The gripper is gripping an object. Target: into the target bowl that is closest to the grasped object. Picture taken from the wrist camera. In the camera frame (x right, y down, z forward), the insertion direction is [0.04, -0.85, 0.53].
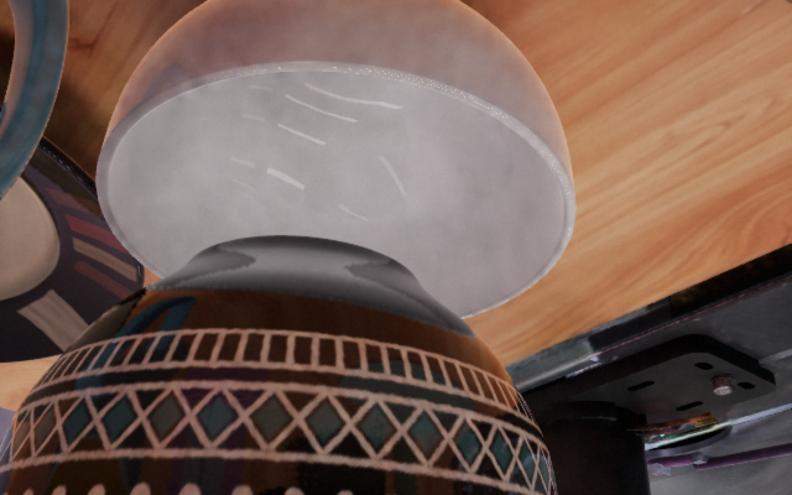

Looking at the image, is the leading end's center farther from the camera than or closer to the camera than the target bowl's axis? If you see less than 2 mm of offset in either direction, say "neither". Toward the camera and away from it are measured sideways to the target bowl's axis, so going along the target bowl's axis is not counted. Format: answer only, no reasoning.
closer
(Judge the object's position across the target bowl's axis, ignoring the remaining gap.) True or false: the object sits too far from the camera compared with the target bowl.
False
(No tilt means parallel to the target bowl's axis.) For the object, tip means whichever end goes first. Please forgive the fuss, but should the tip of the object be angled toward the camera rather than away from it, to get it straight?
No
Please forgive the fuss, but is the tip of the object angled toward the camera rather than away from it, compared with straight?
Yes
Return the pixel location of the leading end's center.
(303, 285)
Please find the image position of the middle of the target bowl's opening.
(337, 230)
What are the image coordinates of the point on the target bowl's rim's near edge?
(356, 74)
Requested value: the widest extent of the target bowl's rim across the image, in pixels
460
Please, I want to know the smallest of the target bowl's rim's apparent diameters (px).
255
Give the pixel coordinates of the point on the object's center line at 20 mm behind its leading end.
(296, 370)
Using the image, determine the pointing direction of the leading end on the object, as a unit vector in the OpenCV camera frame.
[0.04, -0.90, 0.43]
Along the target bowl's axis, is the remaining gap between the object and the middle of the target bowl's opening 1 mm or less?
no
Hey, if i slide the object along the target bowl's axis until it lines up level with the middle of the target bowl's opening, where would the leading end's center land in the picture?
(312, 206)
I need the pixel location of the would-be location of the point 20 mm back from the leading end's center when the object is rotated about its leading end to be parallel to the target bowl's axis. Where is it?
(295, 366)
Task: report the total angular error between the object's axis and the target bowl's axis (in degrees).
6
